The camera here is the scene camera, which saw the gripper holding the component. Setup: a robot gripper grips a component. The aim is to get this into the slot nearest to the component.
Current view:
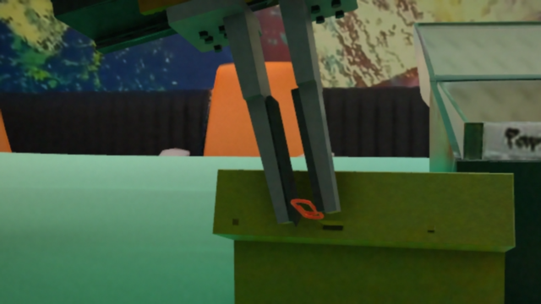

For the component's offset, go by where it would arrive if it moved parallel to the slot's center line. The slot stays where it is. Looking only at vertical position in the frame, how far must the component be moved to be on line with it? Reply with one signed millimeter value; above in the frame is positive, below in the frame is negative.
-2.3 mm

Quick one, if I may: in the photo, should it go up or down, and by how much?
Down, 2.3 mm

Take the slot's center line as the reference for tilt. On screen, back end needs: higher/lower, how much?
Lower, 5.2°

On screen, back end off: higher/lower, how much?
Higher, 5.2°

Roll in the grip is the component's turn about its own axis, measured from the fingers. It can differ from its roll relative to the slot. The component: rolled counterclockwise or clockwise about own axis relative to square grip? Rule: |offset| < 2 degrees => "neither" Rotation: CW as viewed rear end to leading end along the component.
clockwise

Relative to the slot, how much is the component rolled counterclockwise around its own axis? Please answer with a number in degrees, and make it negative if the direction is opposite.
-1.4

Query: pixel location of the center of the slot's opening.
x=329, y=225

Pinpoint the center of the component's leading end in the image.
x=315, y=217

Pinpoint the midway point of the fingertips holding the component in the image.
x=309, y=214

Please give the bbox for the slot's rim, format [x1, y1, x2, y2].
[315, 220, 343, 230]

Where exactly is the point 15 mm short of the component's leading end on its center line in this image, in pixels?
x=307, y=208

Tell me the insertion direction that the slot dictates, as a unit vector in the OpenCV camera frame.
[0.24, 0.22, 0.95]

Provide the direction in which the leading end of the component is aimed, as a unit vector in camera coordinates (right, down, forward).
[0.25, 0.31, 0.92]

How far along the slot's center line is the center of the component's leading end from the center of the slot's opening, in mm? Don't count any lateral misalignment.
Unclear from nearly end-on: about 0 to 11 mm. A side view would help.

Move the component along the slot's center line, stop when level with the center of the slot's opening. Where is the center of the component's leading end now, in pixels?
x=317, y=219

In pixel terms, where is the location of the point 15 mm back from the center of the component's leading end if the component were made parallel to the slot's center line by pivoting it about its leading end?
x=308, y=212
